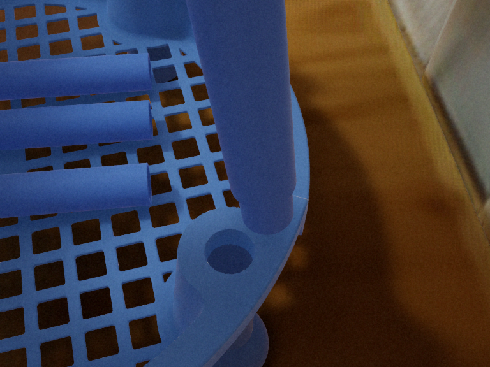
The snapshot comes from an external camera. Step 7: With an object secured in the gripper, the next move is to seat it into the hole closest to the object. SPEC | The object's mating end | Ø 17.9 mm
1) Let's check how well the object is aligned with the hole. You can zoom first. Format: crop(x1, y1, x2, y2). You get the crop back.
crop(160, 127, 400, 367)
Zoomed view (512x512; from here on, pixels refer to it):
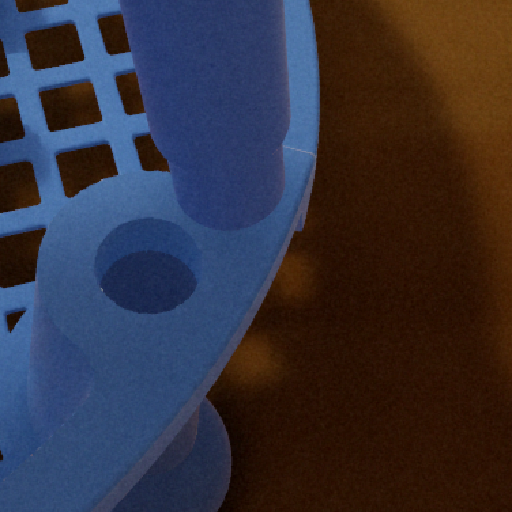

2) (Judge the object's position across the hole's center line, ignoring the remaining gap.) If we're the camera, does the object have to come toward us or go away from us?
toward us
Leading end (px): (229, 184)
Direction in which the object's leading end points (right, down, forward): [0.11, 0.55, 0.83]
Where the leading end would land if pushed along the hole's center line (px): (223, 248)
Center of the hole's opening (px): (149, 264)

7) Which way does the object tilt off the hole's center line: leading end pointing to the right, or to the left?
Right

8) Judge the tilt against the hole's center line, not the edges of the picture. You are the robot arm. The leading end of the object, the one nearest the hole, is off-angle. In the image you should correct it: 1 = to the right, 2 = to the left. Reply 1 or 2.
2
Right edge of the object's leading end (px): (285, 184)

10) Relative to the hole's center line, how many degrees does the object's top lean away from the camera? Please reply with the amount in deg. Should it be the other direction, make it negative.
-1

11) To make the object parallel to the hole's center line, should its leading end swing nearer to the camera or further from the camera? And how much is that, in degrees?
Nearer, 1 degree
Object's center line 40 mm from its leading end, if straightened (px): (246, 30)

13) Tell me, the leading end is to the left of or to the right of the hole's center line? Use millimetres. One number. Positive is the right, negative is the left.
12.8

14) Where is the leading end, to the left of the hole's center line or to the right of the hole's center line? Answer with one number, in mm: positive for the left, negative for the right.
-12.8
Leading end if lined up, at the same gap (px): (149, 201)
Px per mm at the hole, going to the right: 5.7
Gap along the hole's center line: 21.5 mm
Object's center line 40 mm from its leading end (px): (207, 34)
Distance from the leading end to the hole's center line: 13.4 mm
